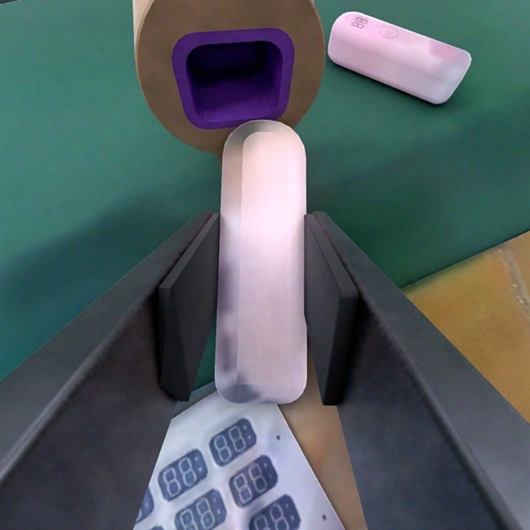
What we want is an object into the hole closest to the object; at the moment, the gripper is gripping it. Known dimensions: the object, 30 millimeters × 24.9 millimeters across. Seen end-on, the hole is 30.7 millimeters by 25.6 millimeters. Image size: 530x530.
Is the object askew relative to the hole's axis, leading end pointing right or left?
right
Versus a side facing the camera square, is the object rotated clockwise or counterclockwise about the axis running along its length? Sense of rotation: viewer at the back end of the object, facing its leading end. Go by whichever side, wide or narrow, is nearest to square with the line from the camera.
clockwise
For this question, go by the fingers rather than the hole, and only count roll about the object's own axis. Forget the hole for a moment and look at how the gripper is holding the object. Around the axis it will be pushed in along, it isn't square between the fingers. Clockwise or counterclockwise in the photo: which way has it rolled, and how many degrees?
clockwise, 2.8 degrees
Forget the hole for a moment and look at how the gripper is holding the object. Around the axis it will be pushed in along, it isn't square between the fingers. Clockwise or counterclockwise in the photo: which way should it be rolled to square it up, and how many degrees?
counterclockwise, 2.8 degrees
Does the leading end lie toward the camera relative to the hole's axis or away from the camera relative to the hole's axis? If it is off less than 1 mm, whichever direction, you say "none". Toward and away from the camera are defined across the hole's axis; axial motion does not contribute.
away
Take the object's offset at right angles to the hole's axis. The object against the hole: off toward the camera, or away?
away
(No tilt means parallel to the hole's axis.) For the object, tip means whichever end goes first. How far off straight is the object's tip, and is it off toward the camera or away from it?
12.3°, toward the camera
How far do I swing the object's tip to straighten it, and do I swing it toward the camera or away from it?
12.3°, away from the camera
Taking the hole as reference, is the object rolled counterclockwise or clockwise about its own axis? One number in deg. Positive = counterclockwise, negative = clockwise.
1.7
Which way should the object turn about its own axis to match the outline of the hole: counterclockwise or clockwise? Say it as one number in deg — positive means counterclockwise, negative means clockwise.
-1.7
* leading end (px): [264, 133]
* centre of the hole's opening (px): [236, 86]
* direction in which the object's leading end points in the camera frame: [0.02, -0.99, 0.12]
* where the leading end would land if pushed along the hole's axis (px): [261, 124]
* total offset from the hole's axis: 18.4 mm
